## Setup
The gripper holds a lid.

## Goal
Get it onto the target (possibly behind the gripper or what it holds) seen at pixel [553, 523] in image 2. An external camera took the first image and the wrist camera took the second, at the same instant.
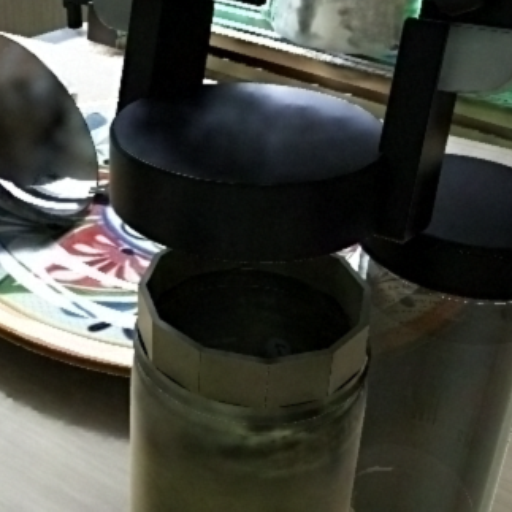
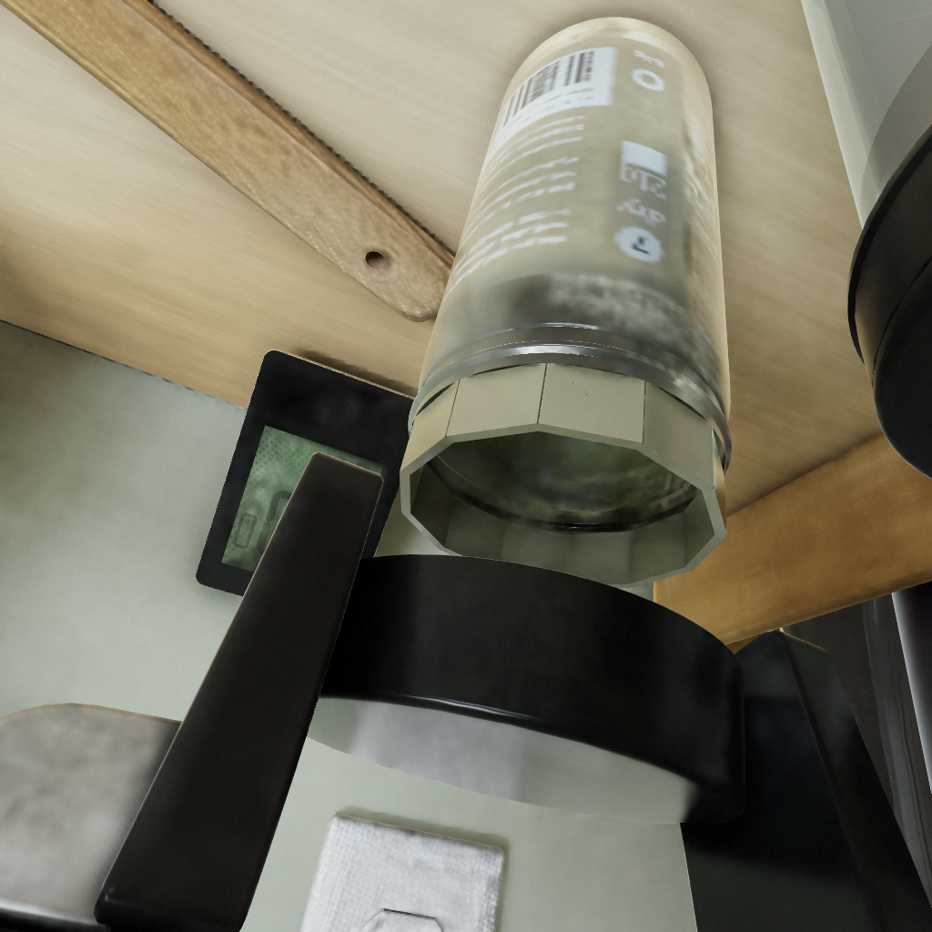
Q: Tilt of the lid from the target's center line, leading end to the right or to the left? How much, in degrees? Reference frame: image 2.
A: Right, 1°
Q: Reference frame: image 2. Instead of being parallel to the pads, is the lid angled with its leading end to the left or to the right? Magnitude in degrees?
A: 0°
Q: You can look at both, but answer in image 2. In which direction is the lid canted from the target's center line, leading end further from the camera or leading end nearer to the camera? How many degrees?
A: Further, 1°
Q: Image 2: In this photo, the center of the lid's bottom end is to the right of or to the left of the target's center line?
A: Left
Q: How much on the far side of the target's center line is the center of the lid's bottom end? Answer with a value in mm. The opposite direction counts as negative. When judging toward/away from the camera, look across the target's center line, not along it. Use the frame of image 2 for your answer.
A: -1.8
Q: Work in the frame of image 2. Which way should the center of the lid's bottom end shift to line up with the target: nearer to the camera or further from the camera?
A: Further
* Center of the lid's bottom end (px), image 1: [247, 191]
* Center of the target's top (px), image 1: [255, 286]
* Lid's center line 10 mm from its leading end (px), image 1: [249, 141]
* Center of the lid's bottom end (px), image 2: [512, 652]
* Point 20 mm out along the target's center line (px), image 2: [535, 666]
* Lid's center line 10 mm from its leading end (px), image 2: [497, 739]
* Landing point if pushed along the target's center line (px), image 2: [532, 513]
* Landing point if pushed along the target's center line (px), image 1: [240, 279]
